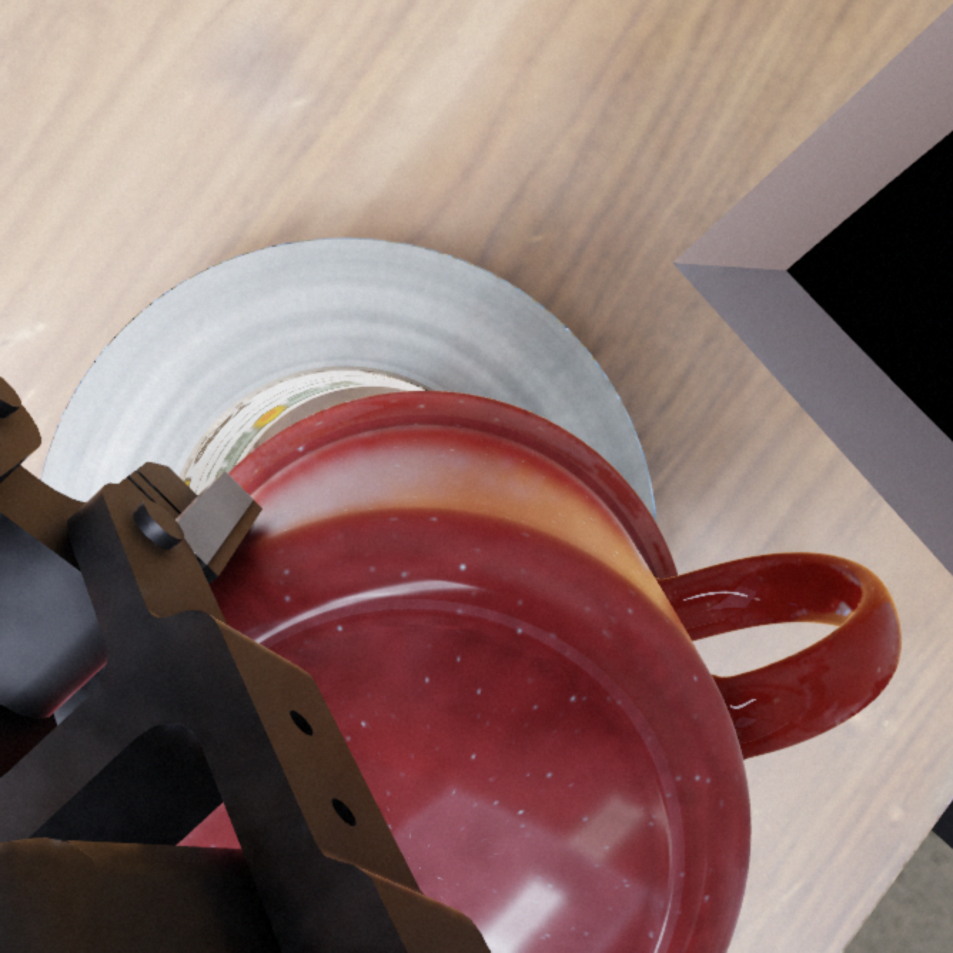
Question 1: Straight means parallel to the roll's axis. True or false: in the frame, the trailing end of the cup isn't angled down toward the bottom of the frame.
False
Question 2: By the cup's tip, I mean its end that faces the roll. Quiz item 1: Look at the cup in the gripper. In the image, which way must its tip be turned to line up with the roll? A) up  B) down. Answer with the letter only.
B
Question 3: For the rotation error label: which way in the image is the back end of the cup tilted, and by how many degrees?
Right, 4°
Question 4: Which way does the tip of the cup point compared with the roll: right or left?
Left
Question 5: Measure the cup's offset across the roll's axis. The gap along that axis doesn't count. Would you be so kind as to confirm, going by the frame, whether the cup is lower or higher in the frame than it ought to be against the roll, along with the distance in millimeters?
Lower, 15.4 mm
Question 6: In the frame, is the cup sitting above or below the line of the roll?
Below
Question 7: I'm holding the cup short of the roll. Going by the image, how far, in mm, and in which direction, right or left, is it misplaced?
25.0 mm, right
